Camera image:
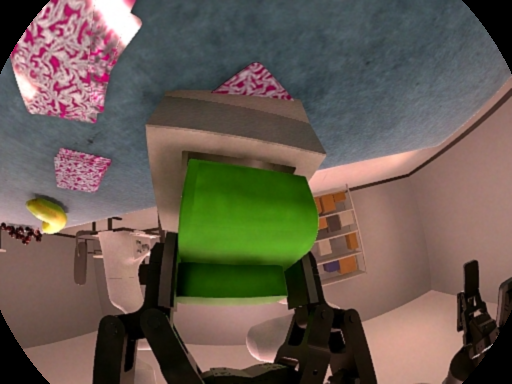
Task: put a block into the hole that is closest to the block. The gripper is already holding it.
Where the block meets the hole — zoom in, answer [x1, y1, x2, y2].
[100, 70, 360, 330]
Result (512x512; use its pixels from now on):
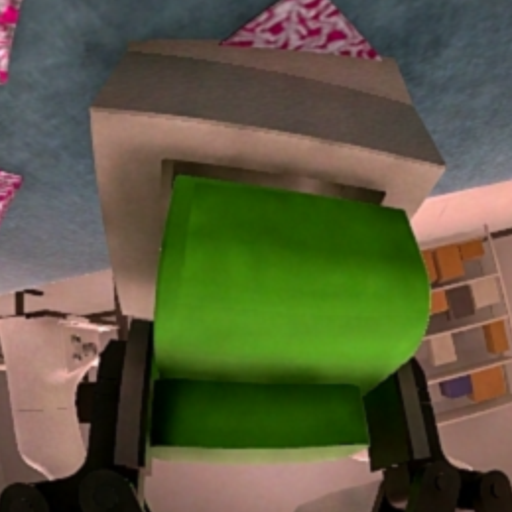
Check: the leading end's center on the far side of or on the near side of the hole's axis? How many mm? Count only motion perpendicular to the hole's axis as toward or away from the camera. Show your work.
Leading end at [271, 266], hole at [257, 249]
Gap along the axis ≈ 10.1 mm
Pushed straight in, it lands at [270, 241]
Its miss has a component of 7.6 px to the near side
Scale that way ≈ 1.91 px/mm
Offset = 7.6 / 1.91 = 4.0 mm
So: near side, 4.0 mm
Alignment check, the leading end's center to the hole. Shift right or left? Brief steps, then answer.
Leading end at [271, 266], hole at [257, 249]
Gap along the axis ≈ 10.1 mm
Pushed straight in, it lands at [270, 241]
Its miss has a component of 12.9 px right
Scale that way ≈ 3.08 px/mm
Offset = 12.9 / 3.08 = 4.2 mm
So: left
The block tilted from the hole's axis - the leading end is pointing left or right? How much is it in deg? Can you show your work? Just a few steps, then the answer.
Leading end at [271, 266]
50 mm back along its center line: [283, 432]
If it were straight, that would be at [281, 433]
The difference has a component of 1.4 px right
At about 4.14 px/mm, that's 1.4 / 4.14 = 0.3 mm
Its back end leans asin(0.3 / 50) = 0° that way
So: 0°
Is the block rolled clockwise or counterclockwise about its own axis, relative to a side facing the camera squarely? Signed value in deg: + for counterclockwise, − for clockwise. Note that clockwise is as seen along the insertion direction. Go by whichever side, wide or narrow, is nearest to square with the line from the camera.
-15
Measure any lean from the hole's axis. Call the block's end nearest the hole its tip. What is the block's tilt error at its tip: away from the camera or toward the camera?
The tip is off by 2° away from the camera.
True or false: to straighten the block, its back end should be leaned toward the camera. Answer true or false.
false
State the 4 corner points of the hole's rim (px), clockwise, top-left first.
[161, 157], [388, 192], [318, 304], [161, 291]
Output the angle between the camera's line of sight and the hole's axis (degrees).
52°
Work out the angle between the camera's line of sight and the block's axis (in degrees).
53°
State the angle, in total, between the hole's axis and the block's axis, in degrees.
2°
